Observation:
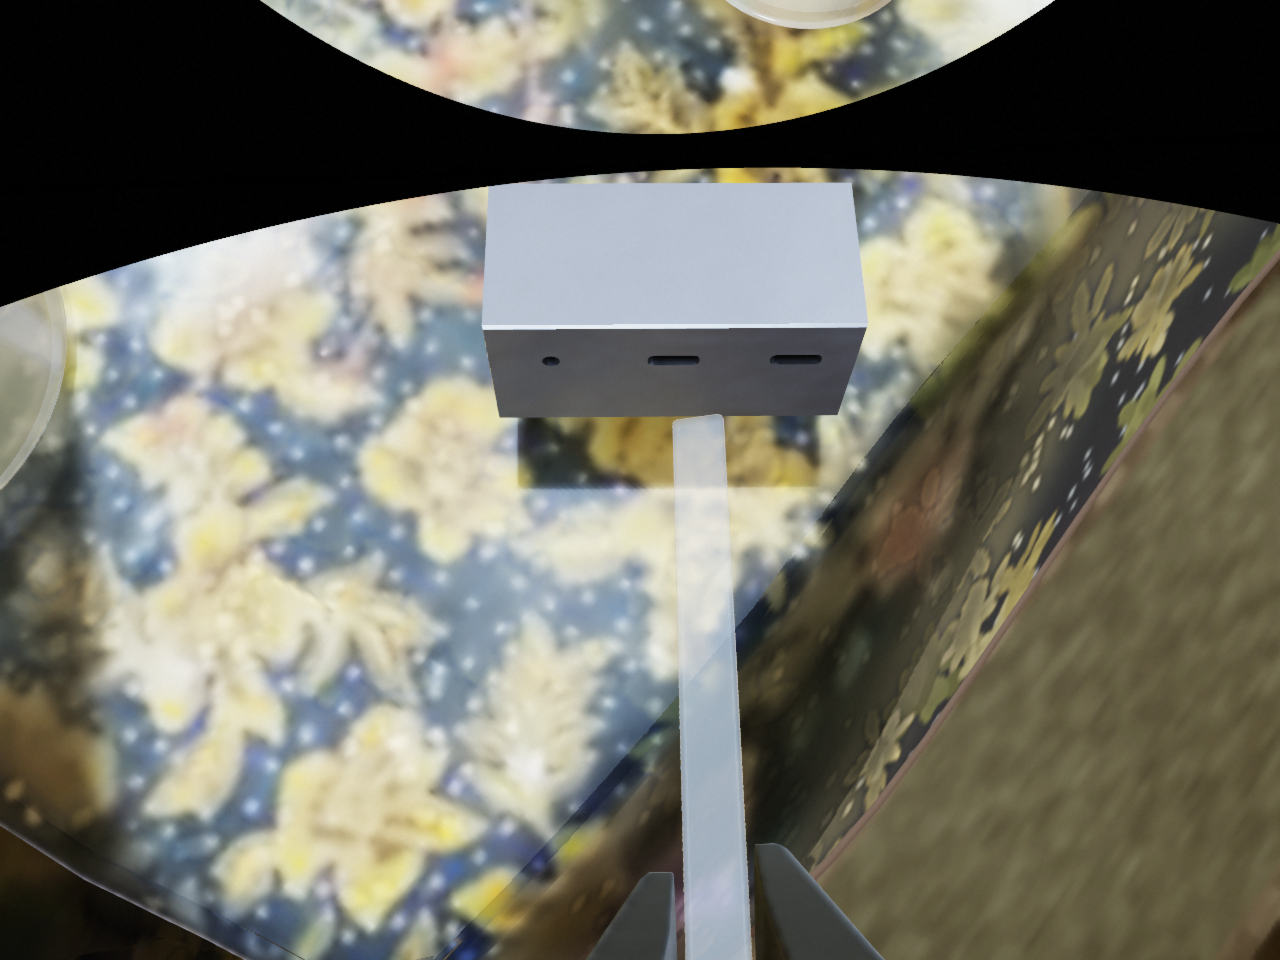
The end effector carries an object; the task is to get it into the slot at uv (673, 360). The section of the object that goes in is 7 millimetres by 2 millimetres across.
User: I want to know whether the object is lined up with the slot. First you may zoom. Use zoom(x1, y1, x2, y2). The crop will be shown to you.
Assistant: zoom(430, 180, 960, 710)
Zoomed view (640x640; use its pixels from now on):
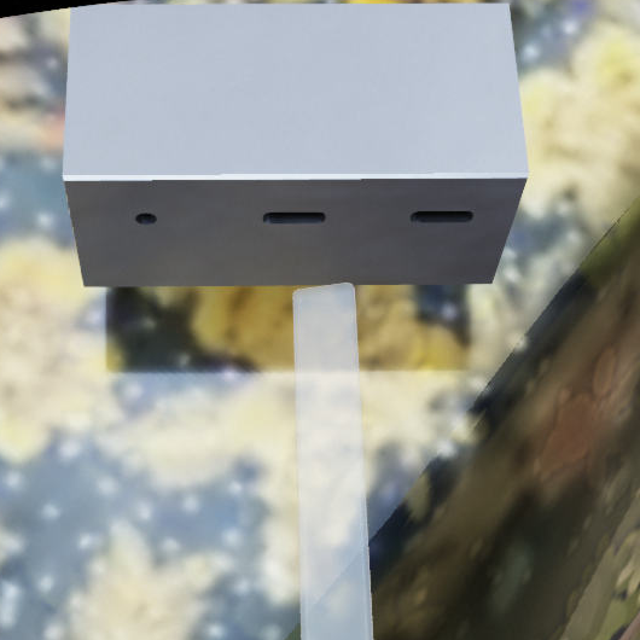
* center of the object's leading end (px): (323, 288)
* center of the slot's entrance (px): (294, 217)
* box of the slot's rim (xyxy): [262, 212, 325, 223]
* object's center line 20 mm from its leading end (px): (330, 444)
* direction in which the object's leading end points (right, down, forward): [-0.01, -0.85, 0.53]
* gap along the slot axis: 14.3 mm
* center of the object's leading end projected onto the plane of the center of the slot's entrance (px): (318, 180)
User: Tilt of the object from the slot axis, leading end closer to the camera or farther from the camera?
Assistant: farther
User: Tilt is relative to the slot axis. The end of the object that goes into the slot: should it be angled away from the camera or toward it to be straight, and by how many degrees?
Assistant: Toward the camera, 6°
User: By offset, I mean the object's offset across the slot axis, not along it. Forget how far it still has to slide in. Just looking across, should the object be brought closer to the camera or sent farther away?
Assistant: farther away
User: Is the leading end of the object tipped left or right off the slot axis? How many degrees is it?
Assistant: 0 degrees
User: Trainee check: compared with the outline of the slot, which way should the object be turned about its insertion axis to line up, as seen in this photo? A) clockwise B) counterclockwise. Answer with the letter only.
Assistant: A
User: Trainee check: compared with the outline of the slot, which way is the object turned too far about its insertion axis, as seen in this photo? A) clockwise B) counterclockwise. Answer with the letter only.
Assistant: B
